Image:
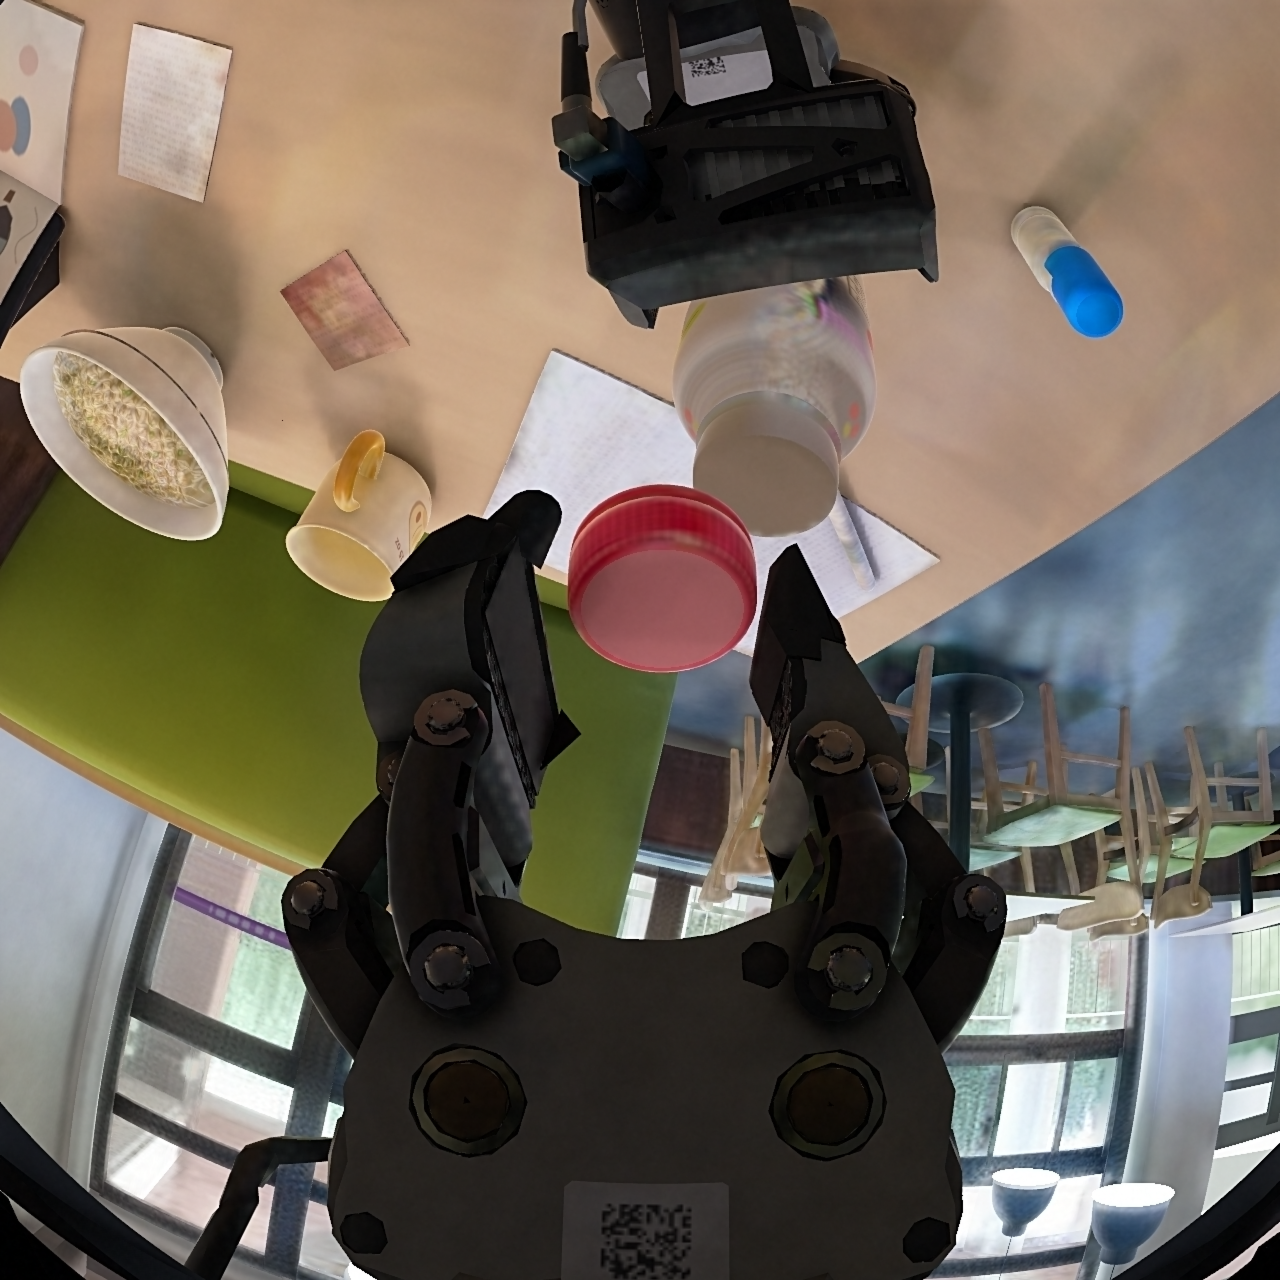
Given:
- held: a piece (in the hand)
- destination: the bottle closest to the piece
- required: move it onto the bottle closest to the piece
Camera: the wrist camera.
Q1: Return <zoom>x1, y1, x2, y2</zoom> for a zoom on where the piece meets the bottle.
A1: <zoom>400, 280, 960, 840</zoom>
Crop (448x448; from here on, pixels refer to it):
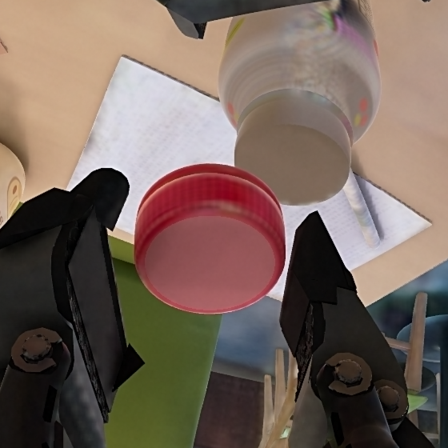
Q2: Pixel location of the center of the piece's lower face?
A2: (209,224)
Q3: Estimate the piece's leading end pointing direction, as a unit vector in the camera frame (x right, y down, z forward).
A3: [0.02, -0.72, 0.69]
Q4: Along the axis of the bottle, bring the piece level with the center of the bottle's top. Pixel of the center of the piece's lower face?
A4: (226,152)
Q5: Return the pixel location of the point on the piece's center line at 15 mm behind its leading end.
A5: (209,260)
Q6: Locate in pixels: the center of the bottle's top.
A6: (291,168)
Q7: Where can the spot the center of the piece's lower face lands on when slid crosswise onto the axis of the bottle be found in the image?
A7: (283,241)
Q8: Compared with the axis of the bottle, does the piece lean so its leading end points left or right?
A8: Left
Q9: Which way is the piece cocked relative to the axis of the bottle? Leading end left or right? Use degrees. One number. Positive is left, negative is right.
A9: 10
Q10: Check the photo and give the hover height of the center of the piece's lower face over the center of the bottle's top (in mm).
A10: 29.2 mm
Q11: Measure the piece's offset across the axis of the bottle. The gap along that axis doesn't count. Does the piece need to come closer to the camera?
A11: No.
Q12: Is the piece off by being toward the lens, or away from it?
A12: Toward the lens, 2.1 mm.
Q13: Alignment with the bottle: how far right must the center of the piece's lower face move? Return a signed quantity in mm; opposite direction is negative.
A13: 21.4
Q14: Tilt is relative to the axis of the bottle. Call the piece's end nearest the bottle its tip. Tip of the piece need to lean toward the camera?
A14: Yes
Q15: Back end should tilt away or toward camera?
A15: away
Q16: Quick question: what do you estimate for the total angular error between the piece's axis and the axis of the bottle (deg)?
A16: 17 deg
